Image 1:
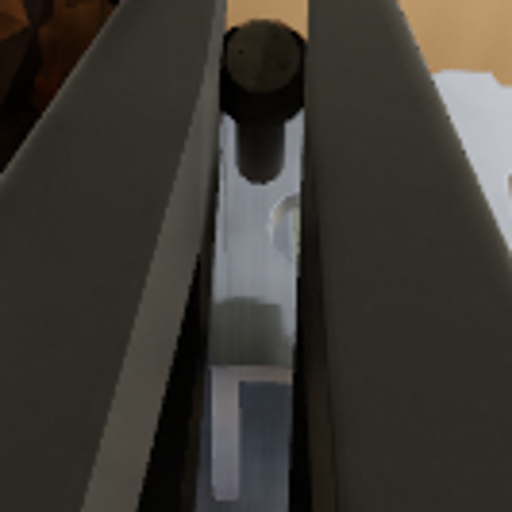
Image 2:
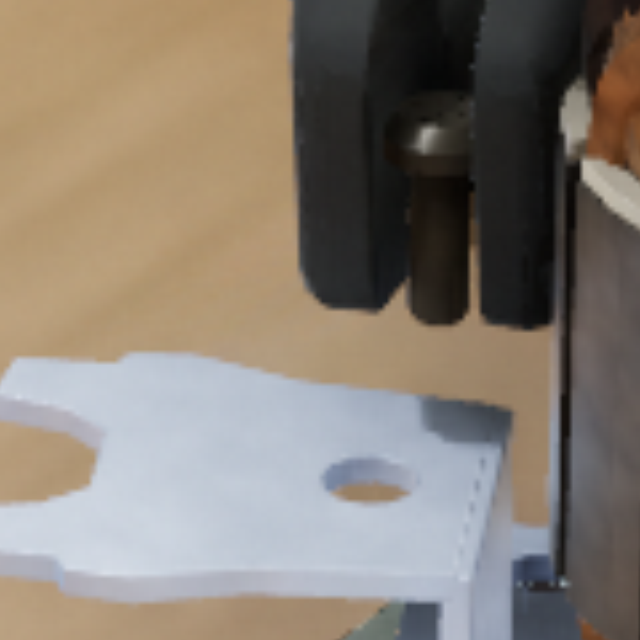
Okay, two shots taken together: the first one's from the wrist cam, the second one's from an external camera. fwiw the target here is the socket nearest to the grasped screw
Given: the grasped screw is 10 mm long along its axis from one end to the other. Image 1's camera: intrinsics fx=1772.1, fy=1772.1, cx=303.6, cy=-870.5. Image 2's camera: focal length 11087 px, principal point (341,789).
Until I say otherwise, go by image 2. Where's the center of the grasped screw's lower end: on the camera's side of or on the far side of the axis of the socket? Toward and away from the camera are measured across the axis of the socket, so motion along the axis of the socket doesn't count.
far side
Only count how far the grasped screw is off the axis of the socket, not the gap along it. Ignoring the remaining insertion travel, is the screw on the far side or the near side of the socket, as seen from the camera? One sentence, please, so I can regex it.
It is on the far side.
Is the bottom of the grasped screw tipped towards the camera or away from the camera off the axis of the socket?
towards
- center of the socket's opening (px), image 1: (306,226)
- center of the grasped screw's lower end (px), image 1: (260,164)
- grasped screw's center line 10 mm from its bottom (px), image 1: (262,55)
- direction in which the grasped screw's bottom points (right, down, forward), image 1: [-0.02, 0.87, 0.50]
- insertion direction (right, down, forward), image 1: [-0.01, 0.91, 0.42]
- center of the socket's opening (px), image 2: (370,479)
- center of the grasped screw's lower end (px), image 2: (438,316)
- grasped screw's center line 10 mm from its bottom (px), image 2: (442,107)
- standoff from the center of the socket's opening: 7.7 mm
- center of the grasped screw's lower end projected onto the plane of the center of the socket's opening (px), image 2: (435,467)
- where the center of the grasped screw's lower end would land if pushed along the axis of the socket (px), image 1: (260,253)
